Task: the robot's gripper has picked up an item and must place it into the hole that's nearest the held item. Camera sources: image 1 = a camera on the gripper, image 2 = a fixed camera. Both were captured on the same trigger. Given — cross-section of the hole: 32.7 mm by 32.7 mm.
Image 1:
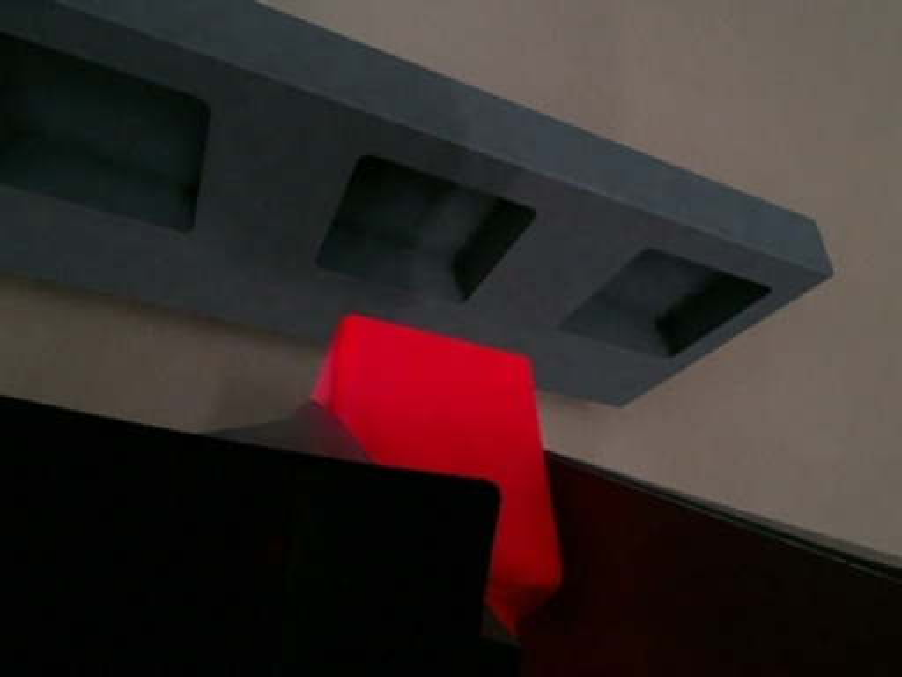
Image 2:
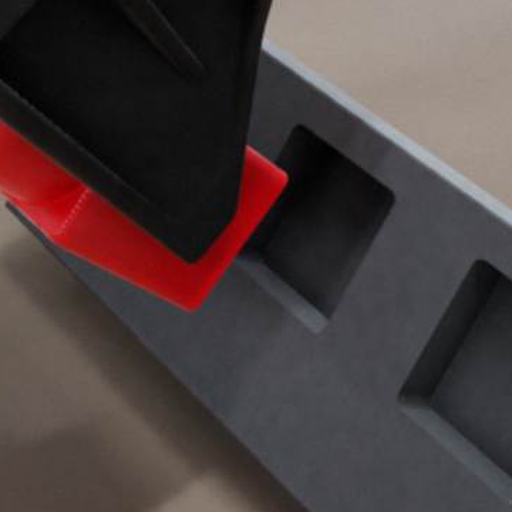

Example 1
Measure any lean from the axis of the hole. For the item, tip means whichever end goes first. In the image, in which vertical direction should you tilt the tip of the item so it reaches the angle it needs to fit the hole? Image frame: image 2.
Up
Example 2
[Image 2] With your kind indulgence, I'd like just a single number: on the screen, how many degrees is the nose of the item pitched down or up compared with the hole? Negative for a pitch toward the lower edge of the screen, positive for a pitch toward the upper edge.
-13°
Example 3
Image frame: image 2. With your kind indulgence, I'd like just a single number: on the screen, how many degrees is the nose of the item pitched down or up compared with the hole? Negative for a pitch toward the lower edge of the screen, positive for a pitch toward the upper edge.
-13°
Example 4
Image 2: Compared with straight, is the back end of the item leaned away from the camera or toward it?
Toward the camera
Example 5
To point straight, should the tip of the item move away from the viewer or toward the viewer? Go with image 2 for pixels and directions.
toward
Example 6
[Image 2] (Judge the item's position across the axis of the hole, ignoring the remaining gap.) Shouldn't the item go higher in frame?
Yes
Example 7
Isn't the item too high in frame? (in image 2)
No
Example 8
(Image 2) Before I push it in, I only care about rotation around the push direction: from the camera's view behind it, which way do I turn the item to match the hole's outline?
Clockwise
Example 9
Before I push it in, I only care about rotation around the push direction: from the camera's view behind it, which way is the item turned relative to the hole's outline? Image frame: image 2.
Counterclockwise
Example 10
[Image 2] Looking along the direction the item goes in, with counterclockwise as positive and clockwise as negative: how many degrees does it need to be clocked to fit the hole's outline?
-2°
